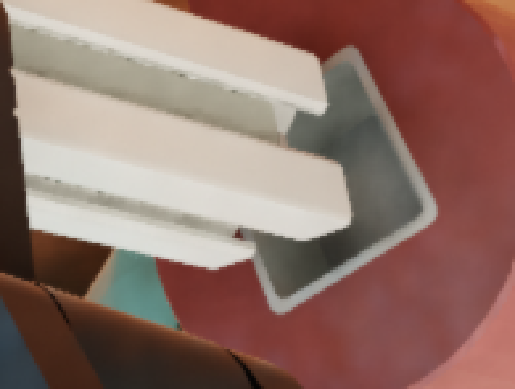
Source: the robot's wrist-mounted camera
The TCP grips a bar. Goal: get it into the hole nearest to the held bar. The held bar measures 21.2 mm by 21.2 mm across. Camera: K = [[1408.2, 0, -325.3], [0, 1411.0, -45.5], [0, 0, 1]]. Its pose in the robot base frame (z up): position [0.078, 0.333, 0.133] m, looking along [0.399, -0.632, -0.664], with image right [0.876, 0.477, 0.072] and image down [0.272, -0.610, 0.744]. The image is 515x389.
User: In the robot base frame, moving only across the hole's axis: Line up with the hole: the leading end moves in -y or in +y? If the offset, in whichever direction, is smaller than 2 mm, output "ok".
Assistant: ok

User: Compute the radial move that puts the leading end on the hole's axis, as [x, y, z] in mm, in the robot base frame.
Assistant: [0.0, -1.5, -1.5]

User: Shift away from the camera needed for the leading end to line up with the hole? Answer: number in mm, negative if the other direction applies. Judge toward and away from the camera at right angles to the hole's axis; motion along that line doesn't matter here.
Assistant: 2

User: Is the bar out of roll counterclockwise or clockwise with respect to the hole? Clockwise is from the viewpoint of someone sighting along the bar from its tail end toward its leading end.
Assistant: clockwise

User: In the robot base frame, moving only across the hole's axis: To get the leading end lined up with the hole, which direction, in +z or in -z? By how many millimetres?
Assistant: -z, 1 mm

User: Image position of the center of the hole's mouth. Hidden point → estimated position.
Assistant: [314, 179]

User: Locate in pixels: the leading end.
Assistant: [260, 163]

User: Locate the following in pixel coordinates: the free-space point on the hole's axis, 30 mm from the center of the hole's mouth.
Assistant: [134, 125]

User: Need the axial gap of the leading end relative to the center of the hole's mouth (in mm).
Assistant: 12 mm

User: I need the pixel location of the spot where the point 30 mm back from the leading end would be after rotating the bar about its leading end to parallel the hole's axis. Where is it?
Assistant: [68, 105]

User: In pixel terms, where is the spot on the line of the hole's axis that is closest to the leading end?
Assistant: [246, 159]
